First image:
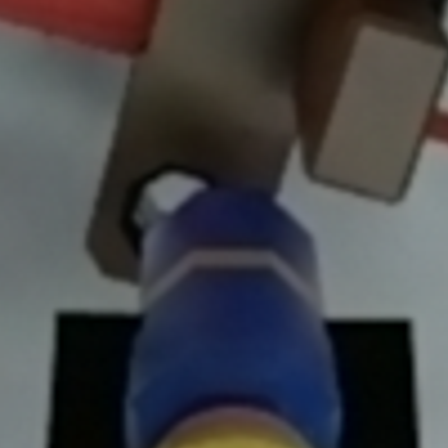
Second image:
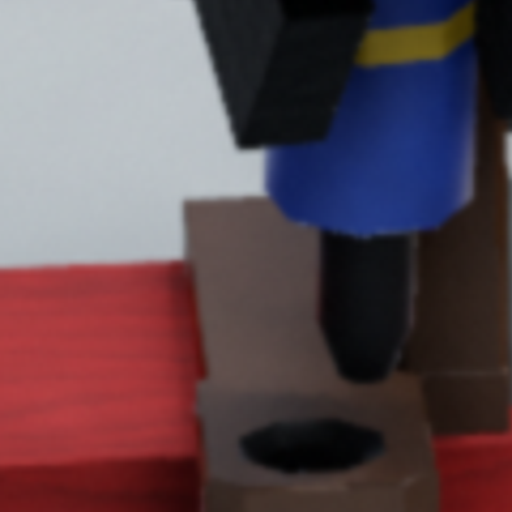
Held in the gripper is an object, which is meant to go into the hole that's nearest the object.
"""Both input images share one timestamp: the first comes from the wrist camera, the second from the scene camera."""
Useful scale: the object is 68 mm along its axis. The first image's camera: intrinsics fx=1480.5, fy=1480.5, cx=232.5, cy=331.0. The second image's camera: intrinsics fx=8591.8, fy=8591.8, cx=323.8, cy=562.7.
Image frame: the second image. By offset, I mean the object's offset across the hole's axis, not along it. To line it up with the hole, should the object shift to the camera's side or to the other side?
the camera's side

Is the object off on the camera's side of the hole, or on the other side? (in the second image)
the other side

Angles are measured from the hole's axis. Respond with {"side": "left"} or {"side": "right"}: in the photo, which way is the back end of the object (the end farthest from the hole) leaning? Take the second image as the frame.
{"side": "right"}

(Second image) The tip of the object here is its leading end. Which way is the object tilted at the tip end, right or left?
Left

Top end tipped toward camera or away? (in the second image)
toward
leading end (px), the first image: [228, 204]
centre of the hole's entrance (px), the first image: [176, 219]
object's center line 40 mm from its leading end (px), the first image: [231, 384]
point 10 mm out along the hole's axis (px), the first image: [171, 250]
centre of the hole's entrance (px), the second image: [312, 446]
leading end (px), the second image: [364, 375]
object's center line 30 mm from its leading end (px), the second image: [371, 38]
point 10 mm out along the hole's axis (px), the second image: [309, 333]
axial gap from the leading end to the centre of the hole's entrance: 4.4 mm
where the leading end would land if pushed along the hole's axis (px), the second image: [365, 424]
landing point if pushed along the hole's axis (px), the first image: [229, 192]

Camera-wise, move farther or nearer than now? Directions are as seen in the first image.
Farther

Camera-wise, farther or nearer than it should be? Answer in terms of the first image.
Nearer

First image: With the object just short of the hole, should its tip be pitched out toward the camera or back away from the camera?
Back away from the camera

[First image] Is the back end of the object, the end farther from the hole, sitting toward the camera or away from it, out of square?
Away from it
